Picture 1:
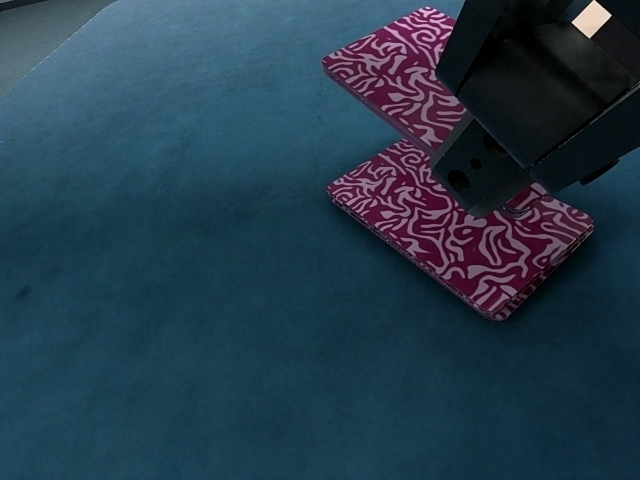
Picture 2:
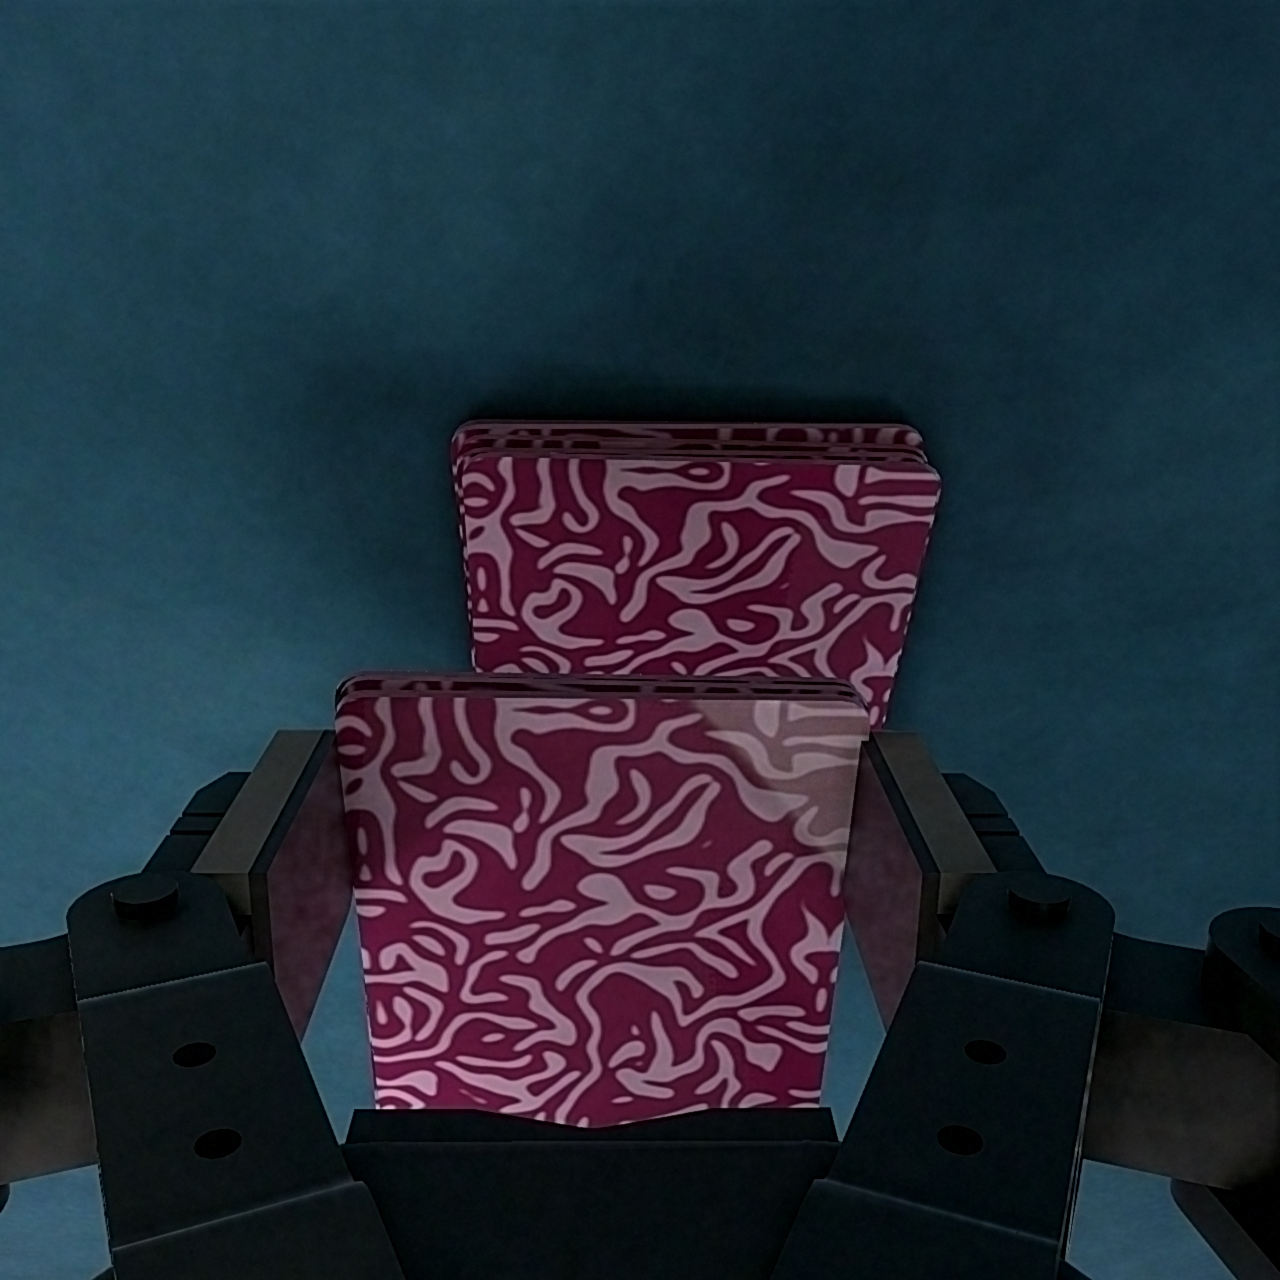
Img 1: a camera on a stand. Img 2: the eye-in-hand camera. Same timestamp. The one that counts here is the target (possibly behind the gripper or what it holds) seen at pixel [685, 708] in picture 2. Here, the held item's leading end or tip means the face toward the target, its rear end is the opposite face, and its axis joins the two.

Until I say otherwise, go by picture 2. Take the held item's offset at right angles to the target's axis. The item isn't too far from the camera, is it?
Yes, it is.

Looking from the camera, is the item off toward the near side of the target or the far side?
Far side

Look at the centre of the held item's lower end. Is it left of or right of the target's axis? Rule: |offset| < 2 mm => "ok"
left

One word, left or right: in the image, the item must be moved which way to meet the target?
right

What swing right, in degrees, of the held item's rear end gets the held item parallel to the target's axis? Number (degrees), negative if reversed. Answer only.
-1

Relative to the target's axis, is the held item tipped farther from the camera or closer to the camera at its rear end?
closer

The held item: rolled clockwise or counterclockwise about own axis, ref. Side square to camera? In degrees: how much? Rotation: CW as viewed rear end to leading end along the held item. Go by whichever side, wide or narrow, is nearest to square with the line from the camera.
0°
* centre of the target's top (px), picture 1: (443, 201)
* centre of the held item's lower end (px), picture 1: (461, 98)
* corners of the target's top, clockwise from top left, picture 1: (322, 187), (414, 130), (598, 219), (490, 317)
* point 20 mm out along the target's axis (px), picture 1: (447, 161)
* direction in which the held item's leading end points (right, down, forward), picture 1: [0.03, 0.50, 0.86]
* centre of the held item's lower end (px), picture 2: (594, 962)
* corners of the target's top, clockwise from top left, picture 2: (459, 453), (952, 465), (846, 890), (490, 884)
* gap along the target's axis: 36.8 mm
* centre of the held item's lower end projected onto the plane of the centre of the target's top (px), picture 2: (599, 736)
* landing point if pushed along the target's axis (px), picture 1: (450, 180)
